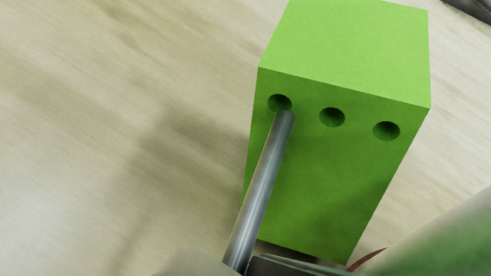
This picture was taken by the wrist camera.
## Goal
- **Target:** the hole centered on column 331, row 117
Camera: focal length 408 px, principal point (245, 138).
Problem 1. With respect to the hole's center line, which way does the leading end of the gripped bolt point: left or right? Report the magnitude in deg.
0°
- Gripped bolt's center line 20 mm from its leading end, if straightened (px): (262, 182)
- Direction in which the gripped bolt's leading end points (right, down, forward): [0.30, -0.71, 0.64]
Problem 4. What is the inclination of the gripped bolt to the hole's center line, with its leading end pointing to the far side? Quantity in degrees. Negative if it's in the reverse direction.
-4
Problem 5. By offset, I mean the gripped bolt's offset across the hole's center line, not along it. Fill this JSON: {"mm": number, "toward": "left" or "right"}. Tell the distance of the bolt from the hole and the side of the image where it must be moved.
{"mm": 10, "toward": "right"}
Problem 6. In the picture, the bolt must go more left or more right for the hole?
More right
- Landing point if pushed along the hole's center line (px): (287, 110)
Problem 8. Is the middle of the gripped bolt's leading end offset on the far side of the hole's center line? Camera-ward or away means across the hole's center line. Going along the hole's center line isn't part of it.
Yes
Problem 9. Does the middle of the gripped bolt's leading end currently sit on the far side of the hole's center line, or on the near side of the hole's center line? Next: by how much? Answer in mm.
2 mm to the far side
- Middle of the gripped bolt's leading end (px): (286, 114)
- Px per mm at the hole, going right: 4.8
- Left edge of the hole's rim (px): (318, 113)
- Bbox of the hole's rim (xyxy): [318, 107, 345, 127]
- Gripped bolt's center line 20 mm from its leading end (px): (261, 186)
